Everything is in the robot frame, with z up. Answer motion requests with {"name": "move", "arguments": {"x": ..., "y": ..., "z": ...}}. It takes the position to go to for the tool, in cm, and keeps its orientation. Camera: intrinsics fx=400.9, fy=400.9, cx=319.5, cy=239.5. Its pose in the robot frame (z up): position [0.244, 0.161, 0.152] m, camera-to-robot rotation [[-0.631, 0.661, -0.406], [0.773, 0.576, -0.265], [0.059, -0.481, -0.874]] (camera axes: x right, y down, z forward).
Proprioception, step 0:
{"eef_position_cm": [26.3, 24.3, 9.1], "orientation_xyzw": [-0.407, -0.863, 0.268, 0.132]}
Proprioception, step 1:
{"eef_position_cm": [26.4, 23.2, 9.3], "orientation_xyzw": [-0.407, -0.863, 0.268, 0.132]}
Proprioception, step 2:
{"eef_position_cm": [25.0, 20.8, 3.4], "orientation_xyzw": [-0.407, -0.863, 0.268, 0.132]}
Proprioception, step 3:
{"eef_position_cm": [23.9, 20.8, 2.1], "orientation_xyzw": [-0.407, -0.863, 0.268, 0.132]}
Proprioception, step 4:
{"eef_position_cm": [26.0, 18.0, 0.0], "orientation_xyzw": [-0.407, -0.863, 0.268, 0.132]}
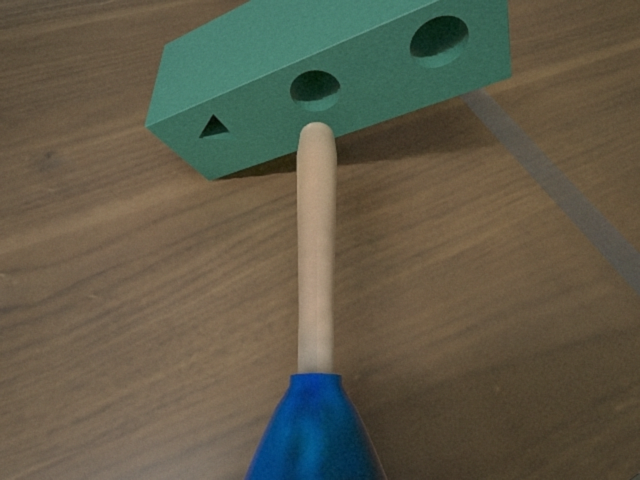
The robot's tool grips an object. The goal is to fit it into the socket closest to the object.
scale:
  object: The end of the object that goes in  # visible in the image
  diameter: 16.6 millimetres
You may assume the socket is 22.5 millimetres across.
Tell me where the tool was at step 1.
[26.4, 23.2, 9.3]
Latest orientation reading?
[-0.407, -0.863, 0.268, 0.132]
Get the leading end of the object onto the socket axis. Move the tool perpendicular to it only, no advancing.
{"name": "move", "arguments": {"x": 26.0, "y": 18.0, "z": 0.4}}
